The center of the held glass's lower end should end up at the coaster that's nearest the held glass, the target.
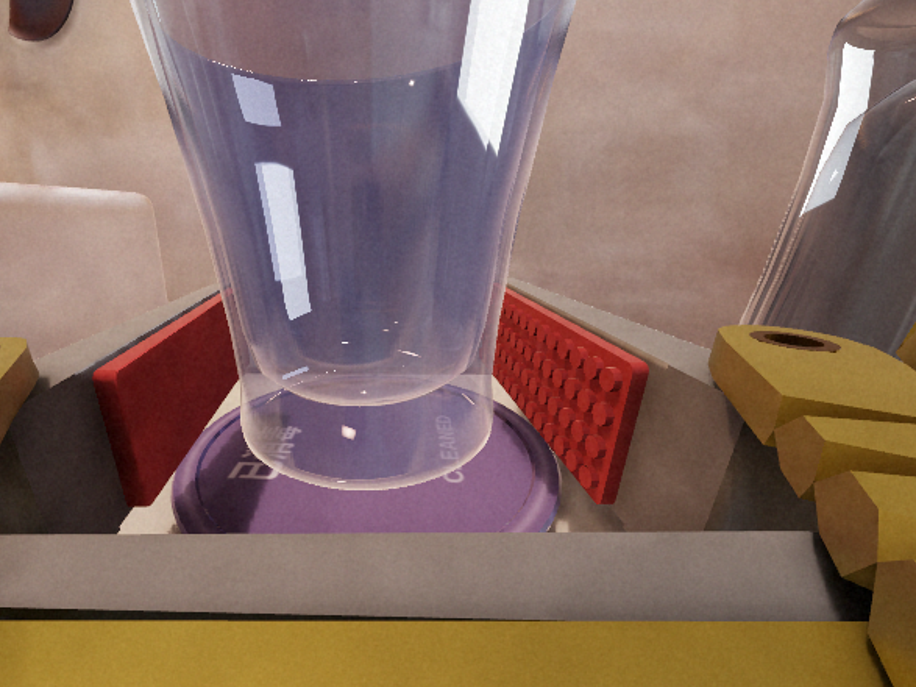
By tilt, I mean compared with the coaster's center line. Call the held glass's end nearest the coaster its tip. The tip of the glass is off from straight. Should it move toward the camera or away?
toward

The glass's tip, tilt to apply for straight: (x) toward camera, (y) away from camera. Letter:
x

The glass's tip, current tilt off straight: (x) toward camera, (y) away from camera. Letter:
y

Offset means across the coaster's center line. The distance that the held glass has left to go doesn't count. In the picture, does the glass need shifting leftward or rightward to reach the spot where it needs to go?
It needs shifting leftward.

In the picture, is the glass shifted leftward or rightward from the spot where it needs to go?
It's shifted rightward.

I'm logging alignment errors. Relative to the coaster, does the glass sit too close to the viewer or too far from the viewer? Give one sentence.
It sits too far from the viewer.
